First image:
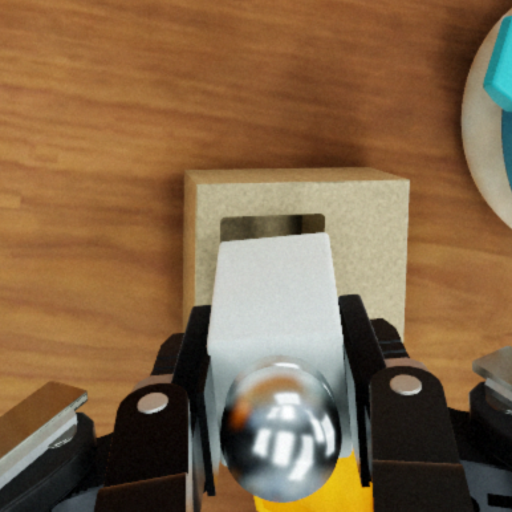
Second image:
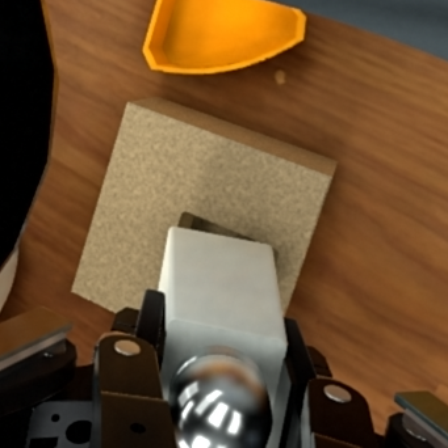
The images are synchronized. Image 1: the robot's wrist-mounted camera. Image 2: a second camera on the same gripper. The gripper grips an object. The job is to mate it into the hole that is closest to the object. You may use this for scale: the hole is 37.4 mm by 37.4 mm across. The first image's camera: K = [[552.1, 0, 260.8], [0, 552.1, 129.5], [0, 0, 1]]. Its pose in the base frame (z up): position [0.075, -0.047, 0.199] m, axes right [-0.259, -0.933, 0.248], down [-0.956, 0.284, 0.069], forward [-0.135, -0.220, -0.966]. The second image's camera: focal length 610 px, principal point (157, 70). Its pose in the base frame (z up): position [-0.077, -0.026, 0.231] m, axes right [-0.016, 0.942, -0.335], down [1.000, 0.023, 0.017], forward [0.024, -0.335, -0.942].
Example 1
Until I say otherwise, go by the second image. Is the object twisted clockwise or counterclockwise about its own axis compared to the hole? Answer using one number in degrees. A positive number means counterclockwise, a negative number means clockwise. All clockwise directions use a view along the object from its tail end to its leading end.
7
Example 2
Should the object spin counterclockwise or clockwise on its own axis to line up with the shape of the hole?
Clockwise
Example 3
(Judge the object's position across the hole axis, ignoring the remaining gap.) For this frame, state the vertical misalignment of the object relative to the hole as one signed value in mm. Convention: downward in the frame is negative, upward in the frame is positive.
+2 mm
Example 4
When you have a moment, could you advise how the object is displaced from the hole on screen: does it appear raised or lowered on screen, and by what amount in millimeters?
Raised, 2 mm
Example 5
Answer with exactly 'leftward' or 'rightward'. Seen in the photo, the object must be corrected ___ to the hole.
leftward
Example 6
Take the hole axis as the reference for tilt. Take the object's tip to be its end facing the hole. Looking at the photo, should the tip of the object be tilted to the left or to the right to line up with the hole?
To the right.
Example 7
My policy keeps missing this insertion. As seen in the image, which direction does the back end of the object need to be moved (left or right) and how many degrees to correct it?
Left, 16 degrees
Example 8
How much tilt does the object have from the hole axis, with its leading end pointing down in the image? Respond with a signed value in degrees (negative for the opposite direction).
-2
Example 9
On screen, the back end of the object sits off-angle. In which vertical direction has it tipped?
Down
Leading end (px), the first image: (278, 288)
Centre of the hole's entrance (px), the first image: (272, 268)
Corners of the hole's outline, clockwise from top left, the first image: (220, 217), (325, 213), (322, 316), (218, 325)
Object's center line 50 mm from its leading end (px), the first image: (279, 373)
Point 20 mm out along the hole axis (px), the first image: (290, 288)
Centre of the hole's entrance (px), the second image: (214, 277)
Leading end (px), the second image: (211, 284)
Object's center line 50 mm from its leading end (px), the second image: (216, 362)
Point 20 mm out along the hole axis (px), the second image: (199, 297)
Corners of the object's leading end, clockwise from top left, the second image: (169, 224), (272, 244), (253, 343), (152, 323)
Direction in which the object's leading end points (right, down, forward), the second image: [0.07, -0.06, 1.00]
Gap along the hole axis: 12 mm
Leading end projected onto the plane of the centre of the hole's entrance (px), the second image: (220, 272)
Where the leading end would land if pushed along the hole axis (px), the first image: (268, 276)
